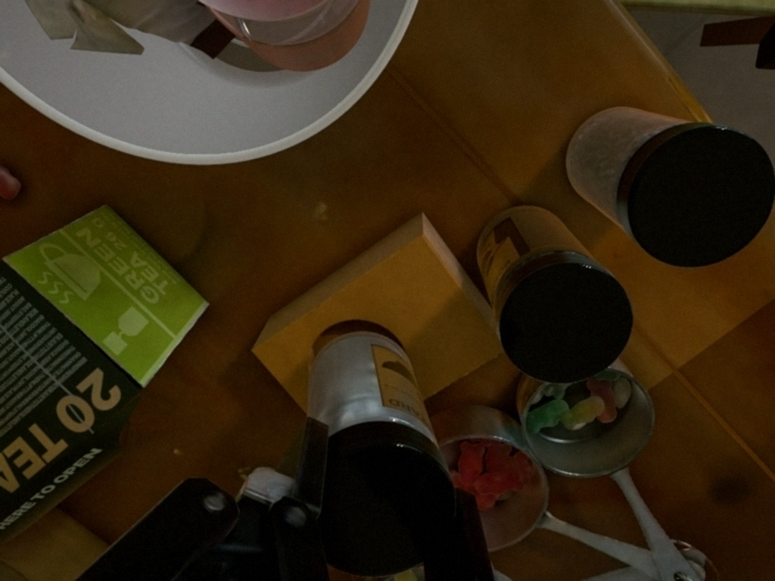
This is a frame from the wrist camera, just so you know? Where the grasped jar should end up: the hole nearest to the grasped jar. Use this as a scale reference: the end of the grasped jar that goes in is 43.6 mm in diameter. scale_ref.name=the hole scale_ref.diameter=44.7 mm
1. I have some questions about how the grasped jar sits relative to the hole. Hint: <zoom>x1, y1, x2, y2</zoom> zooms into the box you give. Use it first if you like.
<zoom>140, 161, 560, 581</zoom>
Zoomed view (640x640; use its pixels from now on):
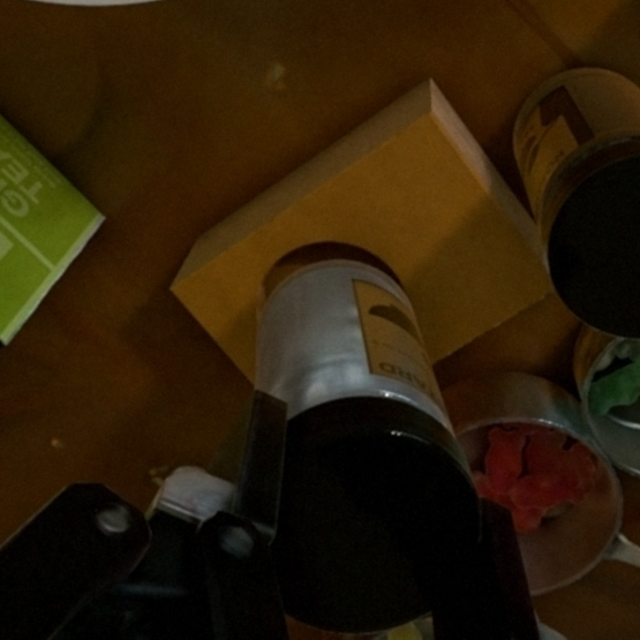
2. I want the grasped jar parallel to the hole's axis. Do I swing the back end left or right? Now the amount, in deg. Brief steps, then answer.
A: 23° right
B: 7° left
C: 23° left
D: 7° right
Leading end at (336, 331)
50 mm back along its center line: (349, 425)
If it were straight, that would be at (318, 439)
The difference has a component of 27.3 px right
At about 4.43 px/mm, that's 27.3 / 4.43 = 6.2 mm
Its back end leans asin(6.2 / 50) = 7° that way, so its leading end points left
Answer: B
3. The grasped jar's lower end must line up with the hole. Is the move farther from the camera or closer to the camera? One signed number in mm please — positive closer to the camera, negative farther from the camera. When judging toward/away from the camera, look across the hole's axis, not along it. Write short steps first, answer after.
Leading end at (336, 331), hole at (331, 311)
Gap along the axis ≈ 15.7 mm
Pushed straight in, it lands at (341, 304)
Its miss has a component of 8.0 px closer to the camera
Scale that way ≈ 3.05 px/mm
Offset = 8.0 / 3.05 = 2.6 mm
Answer: -2.6
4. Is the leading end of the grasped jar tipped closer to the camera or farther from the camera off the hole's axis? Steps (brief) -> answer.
Leading end at (336, 331)
50 mm back along its center line: (349, 425)
If it were straight, that would be at (318, 439)
The difference has a component of 17.3 px closer to the camera
At about 3.74 px/mm, that's 17.3 / 3.74 = 4.6 mm
Its back end leans asin(4.6 / 50) = 5° that way, so its leading end points farther from the camera
Answer: Farther
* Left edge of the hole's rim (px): (256, 298)
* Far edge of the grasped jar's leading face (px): (325, 400)
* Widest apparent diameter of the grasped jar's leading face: 156 px
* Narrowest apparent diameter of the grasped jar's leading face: 142 px
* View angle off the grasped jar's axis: 25°
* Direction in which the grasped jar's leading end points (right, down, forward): [-0.10, -0.29, 0.95]
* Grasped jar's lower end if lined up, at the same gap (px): (327, 338)
